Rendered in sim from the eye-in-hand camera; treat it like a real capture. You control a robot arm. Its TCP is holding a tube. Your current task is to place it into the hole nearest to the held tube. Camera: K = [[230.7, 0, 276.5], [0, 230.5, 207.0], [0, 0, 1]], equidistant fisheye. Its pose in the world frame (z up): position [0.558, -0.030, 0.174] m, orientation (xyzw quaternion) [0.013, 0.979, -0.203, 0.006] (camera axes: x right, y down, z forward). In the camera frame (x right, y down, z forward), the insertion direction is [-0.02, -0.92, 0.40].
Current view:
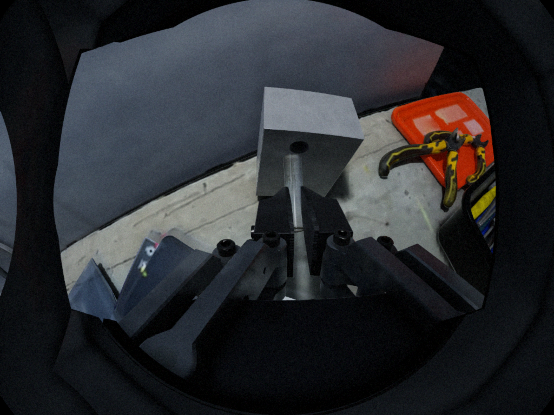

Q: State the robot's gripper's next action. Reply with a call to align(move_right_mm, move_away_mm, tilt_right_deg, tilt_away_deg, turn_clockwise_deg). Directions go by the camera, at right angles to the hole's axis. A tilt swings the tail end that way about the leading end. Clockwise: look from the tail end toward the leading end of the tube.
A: align(4.5, -8.0, 1, -7, 0)
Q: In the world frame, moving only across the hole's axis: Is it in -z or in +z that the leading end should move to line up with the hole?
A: +z
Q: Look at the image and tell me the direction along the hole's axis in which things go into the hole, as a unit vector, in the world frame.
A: [0.00, -1.00, 0.00]
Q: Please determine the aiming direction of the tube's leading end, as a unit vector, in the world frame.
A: [0.00, -0.99, 0.12]
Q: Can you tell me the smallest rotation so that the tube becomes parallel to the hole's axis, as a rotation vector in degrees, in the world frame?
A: [7, 0, 0]
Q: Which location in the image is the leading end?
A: (292, 157)
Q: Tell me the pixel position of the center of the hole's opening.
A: (299, 147)
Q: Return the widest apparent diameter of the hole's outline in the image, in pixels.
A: 20 px
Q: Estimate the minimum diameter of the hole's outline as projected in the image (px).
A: 12 px
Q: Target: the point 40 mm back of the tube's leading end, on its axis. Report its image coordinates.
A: (295, 223)
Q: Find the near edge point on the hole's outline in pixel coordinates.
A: (298, 141)
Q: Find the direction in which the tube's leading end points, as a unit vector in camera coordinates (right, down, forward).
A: [-0.03, -0.96, 0.28]
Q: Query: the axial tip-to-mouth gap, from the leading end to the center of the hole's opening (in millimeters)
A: 1 mm
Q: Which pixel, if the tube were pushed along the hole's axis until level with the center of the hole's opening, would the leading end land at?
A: (292, 156)
